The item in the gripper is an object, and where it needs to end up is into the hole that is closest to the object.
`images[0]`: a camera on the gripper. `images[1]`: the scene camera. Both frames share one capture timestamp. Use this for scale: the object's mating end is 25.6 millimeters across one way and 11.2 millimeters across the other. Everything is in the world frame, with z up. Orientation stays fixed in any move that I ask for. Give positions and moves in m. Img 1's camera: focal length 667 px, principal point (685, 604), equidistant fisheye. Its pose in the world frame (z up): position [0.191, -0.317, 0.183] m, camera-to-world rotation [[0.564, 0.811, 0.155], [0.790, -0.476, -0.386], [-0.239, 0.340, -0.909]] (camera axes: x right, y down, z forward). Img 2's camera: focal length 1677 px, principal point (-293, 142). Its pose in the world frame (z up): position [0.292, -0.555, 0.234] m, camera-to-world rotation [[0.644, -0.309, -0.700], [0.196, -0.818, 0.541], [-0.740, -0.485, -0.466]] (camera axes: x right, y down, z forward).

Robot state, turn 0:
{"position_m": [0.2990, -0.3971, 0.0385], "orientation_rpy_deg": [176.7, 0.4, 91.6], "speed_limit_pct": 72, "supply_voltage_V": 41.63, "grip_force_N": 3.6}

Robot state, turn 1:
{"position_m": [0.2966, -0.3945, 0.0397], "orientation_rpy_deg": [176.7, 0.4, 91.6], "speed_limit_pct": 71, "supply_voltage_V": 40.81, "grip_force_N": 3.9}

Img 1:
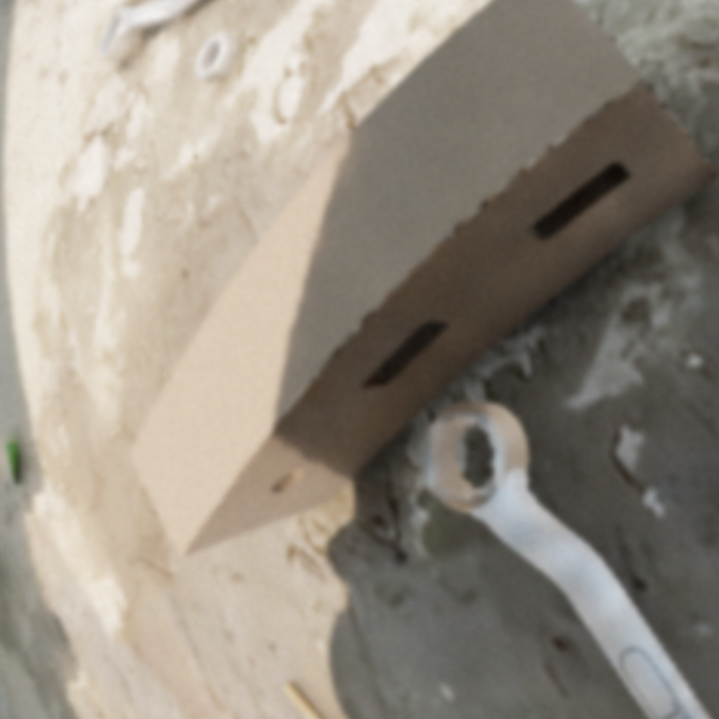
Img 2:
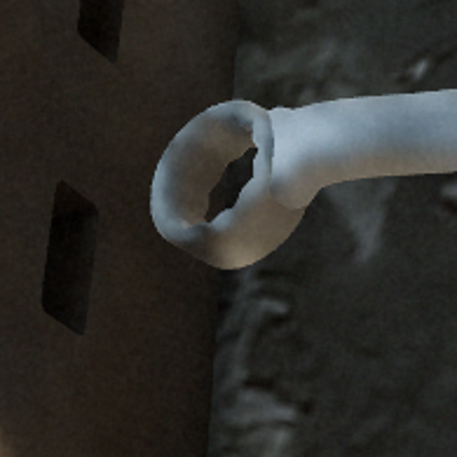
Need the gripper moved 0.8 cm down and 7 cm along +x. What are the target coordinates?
[0.3666, -0.3945, 0.0317]
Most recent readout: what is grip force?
3.9 N
